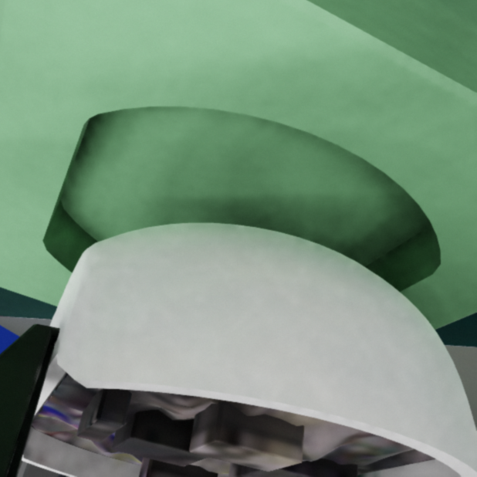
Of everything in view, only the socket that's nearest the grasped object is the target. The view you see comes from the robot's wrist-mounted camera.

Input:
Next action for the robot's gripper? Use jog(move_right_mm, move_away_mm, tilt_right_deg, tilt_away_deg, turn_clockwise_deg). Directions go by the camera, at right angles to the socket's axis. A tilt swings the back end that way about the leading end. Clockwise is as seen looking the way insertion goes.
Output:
jog(-4.6, -0.2, -3, 1, 0)
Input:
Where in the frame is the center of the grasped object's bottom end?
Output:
x=236, y=311
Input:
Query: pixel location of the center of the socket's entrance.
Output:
x=223, y=256
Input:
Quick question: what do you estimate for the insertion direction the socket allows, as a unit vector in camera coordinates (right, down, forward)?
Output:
[0.18, -0.83, 0.54]
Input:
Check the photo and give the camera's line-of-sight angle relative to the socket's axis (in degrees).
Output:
60°
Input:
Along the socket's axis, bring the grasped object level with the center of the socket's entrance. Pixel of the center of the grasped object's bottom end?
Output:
x=245, y=261
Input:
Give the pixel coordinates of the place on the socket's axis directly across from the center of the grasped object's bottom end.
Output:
x=212, y=306
